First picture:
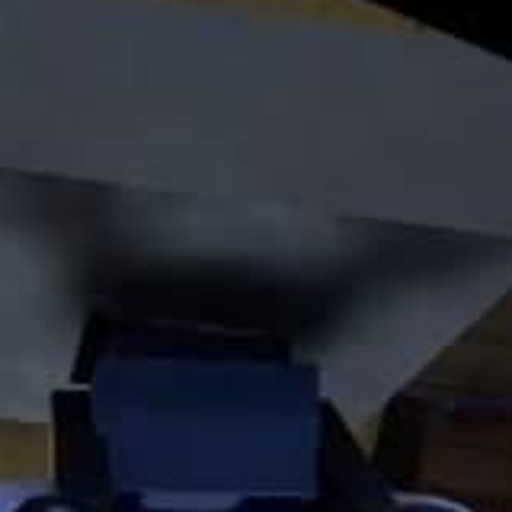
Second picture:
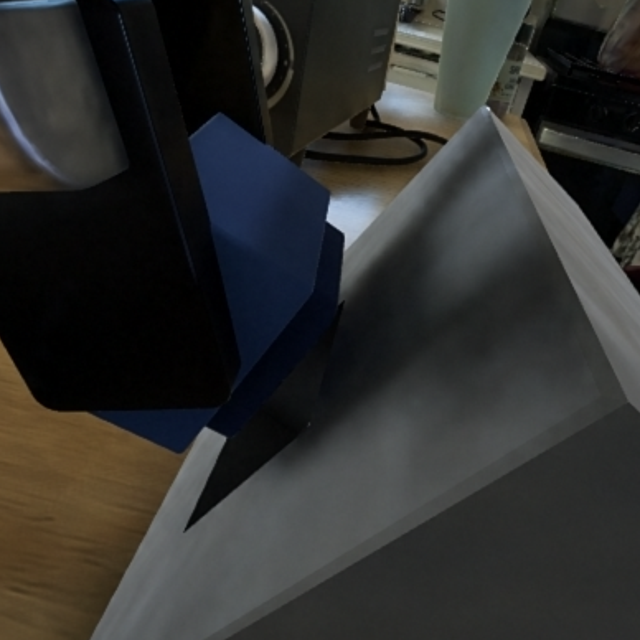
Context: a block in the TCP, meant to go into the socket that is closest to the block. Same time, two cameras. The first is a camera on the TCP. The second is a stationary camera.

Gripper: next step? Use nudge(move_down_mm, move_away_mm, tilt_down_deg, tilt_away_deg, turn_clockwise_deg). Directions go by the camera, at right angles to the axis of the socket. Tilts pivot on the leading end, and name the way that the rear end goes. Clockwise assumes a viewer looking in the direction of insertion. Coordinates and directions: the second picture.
nudge(11.6, 9.9, -6, 2, 3)
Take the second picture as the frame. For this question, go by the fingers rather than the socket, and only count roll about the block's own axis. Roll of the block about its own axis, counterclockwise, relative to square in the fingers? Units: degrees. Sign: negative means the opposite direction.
2
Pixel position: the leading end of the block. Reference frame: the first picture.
[190, 363]
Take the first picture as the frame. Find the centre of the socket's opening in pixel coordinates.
[173, 360]
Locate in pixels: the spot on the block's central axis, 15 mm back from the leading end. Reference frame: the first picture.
[191, 456]
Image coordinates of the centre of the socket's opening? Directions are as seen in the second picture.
[269, 408]
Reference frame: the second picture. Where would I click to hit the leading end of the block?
[290, 331]
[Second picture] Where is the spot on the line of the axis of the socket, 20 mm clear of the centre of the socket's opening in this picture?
[162, 337]
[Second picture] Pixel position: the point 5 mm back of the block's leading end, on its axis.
[260, 313]
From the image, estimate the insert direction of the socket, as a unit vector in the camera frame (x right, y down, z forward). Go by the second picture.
[0.75, 0.58, 0.32]
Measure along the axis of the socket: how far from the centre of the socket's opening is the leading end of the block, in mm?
6.6 mm
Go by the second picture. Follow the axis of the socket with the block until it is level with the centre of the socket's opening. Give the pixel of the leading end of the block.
[325, 357]
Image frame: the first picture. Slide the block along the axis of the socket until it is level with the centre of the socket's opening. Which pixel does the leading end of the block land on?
[193, 324]
